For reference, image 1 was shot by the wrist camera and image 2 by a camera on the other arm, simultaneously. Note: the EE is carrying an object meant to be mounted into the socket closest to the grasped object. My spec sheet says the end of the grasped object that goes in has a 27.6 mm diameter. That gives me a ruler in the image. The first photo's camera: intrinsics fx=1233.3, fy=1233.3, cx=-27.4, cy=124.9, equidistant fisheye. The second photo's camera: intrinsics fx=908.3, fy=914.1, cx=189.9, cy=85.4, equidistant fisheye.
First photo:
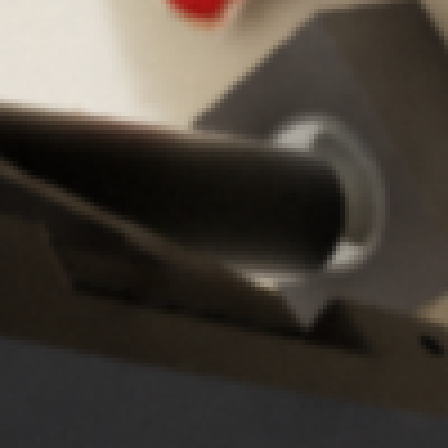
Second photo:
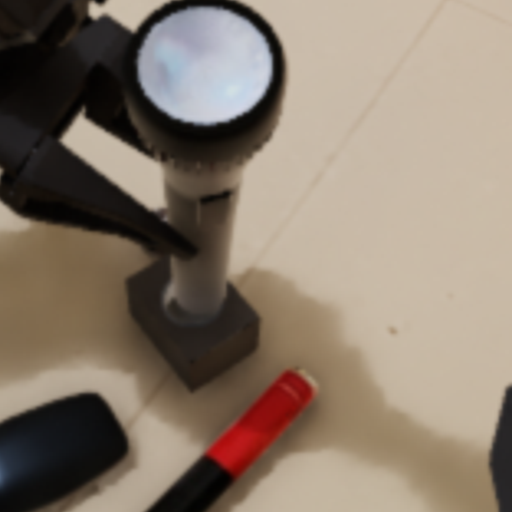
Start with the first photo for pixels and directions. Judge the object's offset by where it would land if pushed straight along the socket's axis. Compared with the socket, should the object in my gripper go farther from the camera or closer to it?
It should go closer to the camera.

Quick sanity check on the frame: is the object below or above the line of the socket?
Below

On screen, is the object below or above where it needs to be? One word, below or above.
below

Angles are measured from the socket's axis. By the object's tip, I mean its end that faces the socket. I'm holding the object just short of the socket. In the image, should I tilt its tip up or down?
Up

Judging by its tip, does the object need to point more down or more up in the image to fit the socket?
up

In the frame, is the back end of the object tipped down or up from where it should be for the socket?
up

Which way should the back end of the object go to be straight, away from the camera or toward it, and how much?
Away from the camera, 6 degrees.
